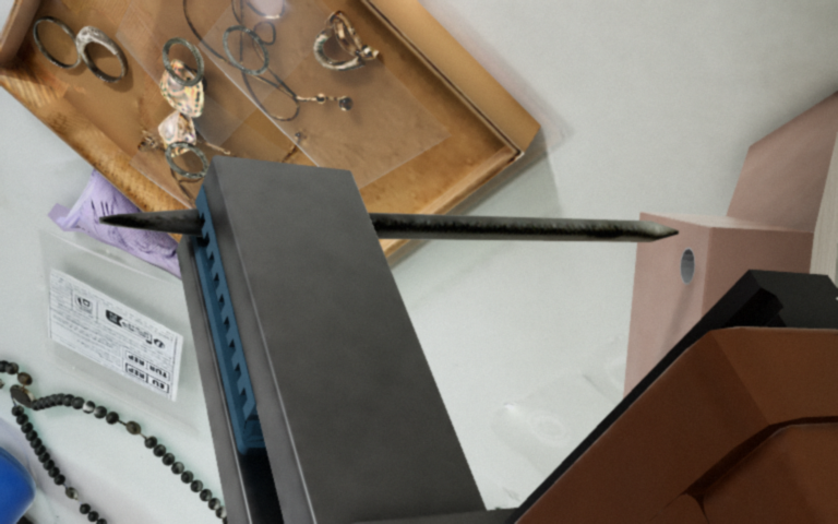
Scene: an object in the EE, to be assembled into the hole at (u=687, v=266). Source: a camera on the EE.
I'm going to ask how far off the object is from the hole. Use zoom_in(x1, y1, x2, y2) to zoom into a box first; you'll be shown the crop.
zoom_in(570, 80, 820, 330)
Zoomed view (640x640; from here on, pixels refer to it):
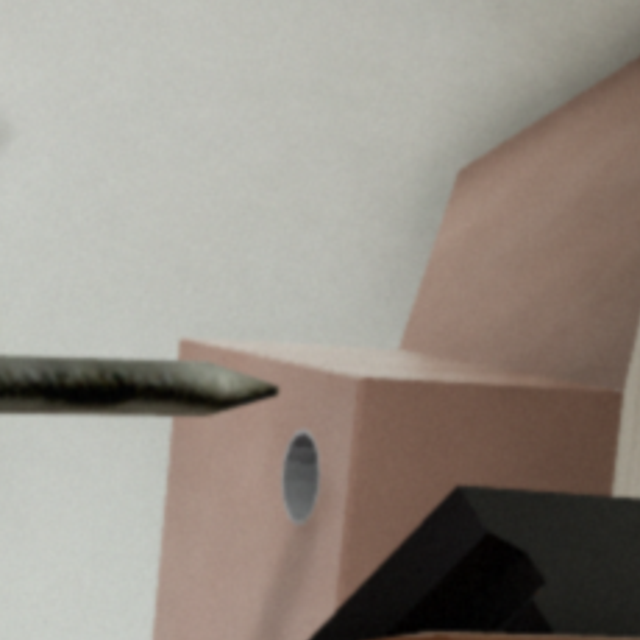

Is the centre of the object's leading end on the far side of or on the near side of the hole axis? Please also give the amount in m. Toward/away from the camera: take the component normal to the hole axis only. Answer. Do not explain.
near side, 0.016 m

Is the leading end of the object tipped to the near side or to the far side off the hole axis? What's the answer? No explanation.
far side

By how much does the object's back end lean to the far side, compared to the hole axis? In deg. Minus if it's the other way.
-26
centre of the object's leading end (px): (274, 390)
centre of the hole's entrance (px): (300, 476)
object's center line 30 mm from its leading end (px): (9, 385)
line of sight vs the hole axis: 67°
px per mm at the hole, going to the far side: 4.3
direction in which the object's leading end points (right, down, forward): [0.84, 0.00, 0.55]
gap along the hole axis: 0.009 m
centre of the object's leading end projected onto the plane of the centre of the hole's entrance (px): (379, 396)
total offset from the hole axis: 0.018 m
